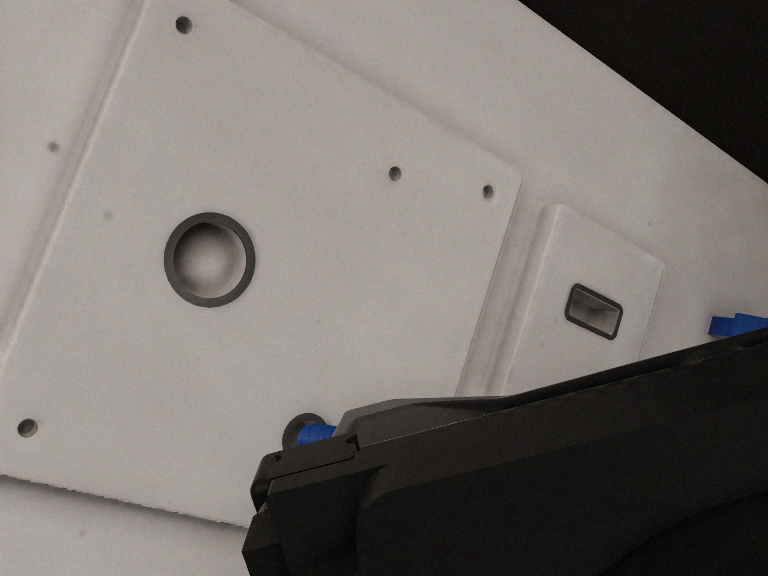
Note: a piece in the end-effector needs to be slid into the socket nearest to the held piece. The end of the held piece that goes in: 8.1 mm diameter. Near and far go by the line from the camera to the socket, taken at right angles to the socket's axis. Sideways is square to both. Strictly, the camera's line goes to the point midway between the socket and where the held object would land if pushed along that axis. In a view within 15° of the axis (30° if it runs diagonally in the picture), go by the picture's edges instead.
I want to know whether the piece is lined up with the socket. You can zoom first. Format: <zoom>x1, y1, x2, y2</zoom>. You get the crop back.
<zoom>240, 390, 340, 490</zoom>
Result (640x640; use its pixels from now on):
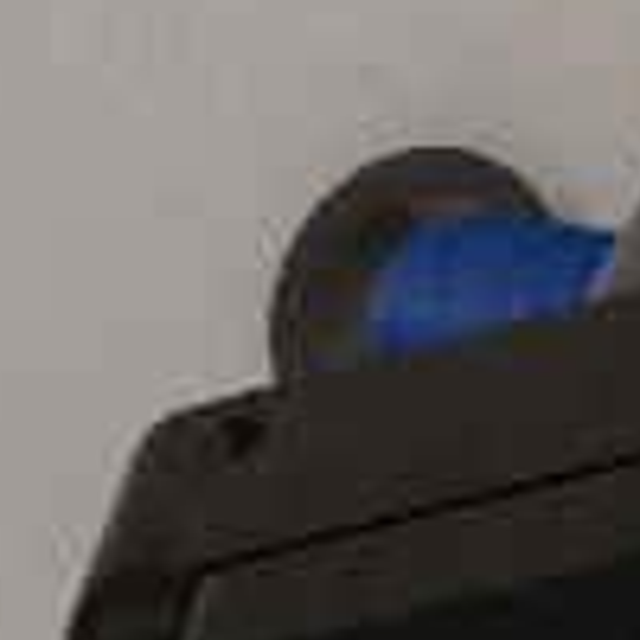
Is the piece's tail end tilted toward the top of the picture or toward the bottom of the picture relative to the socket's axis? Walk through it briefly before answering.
Leading end at (459, 321)
10 mm back along its center line: (612, 346)
If it were straight, that would be at (586, 380)
The difference has a component of 41.4 px toward the top of the picture
At about 28.72 px/mm, that's 41.4 / 28.72 = 1.4 mm
Its tail end leans asin(1.4 / 10) = 8° that way, so its leading end points toward the bottom of the picture
Final answer: up
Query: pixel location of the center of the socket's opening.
(422, 312)
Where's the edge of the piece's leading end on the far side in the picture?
(542, 360)
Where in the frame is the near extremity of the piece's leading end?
(374, 281)
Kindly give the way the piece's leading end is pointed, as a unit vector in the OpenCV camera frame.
[-0.62, 0.06, 0.79]
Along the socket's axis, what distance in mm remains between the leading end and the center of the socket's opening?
3.4 mm
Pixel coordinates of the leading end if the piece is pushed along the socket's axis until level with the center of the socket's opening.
(418, 302)
